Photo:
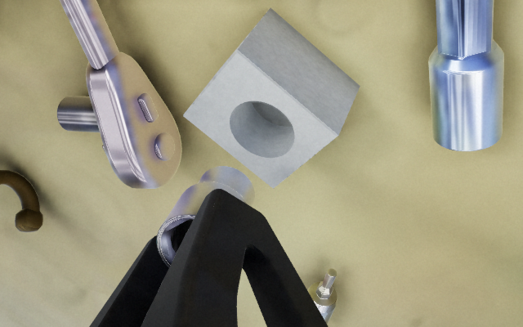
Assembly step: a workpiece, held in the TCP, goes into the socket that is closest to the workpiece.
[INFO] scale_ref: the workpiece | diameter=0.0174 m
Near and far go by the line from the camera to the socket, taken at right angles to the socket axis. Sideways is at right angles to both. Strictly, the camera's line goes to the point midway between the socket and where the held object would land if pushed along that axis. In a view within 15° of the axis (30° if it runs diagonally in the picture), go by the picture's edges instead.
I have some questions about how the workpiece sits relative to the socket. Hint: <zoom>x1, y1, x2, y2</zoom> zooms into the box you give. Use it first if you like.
<zoom>150, 40, 370, 260</zoom>
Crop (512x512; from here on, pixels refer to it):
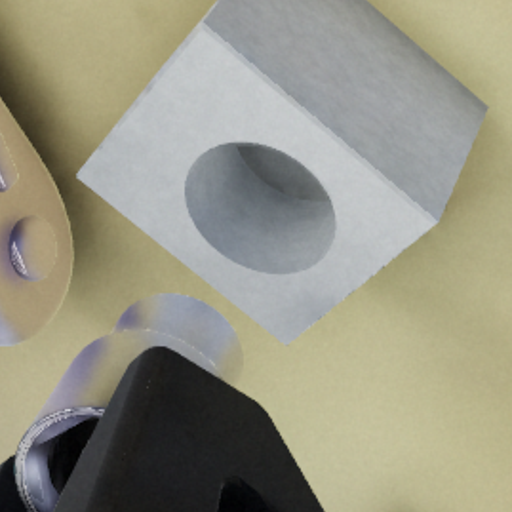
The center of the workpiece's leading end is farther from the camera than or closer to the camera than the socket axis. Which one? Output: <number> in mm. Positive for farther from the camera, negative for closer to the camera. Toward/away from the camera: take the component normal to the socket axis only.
6
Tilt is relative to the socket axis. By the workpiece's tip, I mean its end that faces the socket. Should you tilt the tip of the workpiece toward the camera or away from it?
toward
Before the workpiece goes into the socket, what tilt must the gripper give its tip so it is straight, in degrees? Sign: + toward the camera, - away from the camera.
+15°
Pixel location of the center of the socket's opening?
(259, 210)
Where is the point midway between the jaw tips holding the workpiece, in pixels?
(129, 433)
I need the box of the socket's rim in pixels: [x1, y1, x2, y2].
[185, 142, 336, 274]
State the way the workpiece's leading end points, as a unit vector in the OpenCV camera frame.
[0.22, -0.46, 0.86]
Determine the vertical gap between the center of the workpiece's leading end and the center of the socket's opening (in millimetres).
19
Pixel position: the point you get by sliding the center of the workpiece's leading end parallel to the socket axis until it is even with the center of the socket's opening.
(243, 244)
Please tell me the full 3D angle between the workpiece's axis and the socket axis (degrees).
15
